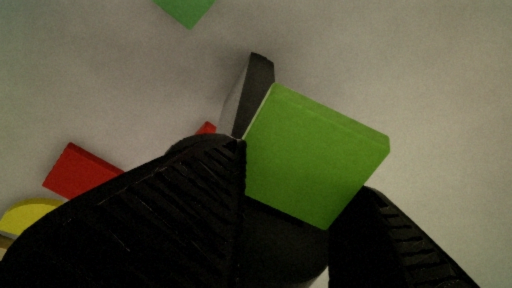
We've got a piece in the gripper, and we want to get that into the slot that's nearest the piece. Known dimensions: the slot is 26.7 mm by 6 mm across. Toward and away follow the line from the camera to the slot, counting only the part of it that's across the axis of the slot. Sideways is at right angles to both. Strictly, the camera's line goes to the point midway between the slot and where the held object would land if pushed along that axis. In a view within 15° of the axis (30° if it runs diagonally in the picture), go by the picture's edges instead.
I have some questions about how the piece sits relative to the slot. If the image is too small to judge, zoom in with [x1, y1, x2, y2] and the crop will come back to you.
[110, 28, 370, 288]
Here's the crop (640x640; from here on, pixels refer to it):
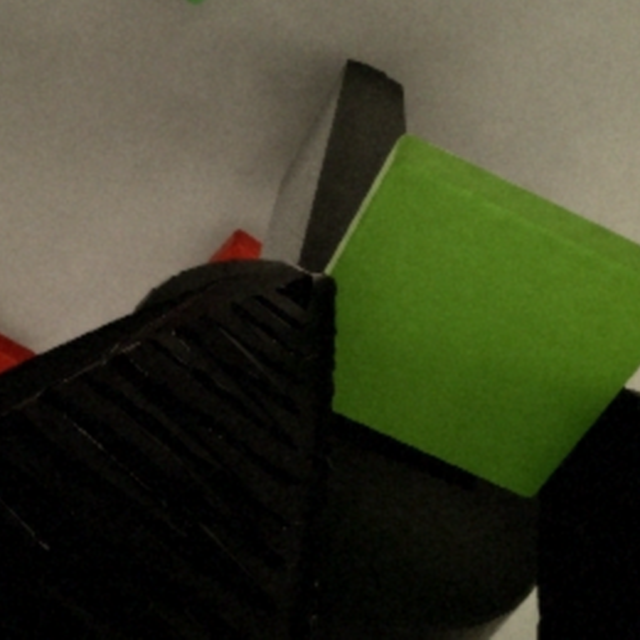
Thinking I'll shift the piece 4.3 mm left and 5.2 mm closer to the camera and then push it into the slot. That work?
No. That move goes the wrong way. Tilt the piece's tail end 5° farther from the camera, pivoting on its leading end. Twist it 5° counterclockwise, as seen from its tail end. Move the piece 4.3 mm left and 5.2 mm farther from the camera. Then guide it straight in.
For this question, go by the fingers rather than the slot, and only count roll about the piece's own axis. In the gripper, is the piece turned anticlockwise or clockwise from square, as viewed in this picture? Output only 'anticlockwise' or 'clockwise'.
clockwise
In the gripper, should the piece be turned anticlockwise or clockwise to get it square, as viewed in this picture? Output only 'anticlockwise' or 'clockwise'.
anticlockwise
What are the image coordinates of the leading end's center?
(404, 426)
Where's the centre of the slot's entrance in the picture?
(350, 420)
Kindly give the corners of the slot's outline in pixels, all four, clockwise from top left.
(224, 346), (474, 450), (476, 494), (215, 387)
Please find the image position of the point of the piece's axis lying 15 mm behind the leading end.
(485, 309)
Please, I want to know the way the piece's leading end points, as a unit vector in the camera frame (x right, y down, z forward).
[-0.41, 0.69, 0.60]
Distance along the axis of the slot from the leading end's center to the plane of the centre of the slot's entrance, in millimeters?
6.8 mm
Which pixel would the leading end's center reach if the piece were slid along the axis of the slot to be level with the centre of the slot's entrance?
(369, 476)
